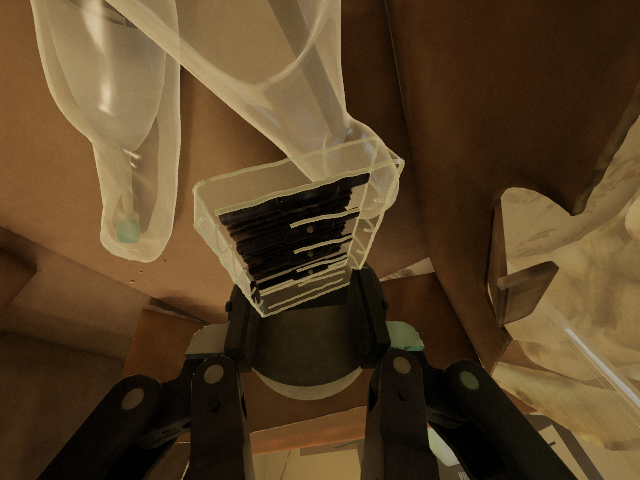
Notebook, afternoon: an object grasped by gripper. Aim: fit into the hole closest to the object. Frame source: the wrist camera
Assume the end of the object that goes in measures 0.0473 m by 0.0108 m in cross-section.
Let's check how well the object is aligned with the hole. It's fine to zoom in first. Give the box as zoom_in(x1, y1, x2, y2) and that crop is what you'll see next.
zoom_in(160, 30, 460, 330)
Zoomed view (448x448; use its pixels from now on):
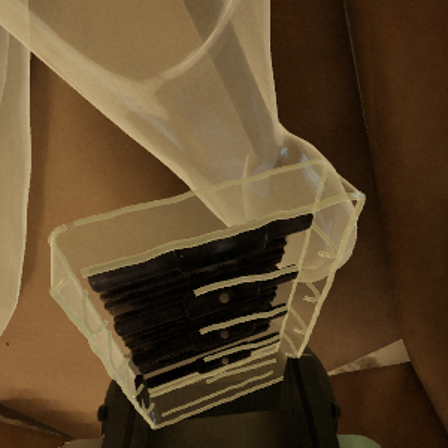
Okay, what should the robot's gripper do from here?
Swing the object's tail end 10° farther from the camera, pivoting on its leading end. Twist it 16° clockwise, as seen from its tail end. Then push it straight in.
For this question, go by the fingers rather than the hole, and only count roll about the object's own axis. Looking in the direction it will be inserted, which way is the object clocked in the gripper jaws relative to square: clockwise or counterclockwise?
Counterclockwise
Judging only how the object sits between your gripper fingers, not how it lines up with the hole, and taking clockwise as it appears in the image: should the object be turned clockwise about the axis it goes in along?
Yes
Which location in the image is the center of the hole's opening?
(220, 398)
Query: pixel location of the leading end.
(220, 388)
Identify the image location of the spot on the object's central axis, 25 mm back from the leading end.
(218, 356)
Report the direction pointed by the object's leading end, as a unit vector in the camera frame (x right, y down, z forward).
[-0.03, 0.51, 0.86]
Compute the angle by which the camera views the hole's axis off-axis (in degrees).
27
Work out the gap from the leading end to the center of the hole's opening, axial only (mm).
7.4
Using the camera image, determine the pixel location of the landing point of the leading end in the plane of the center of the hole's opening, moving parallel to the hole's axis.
(221, 399)
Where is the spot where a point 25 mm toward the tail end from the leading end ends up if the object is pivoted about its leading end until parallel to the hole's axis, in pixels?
(217, 342)
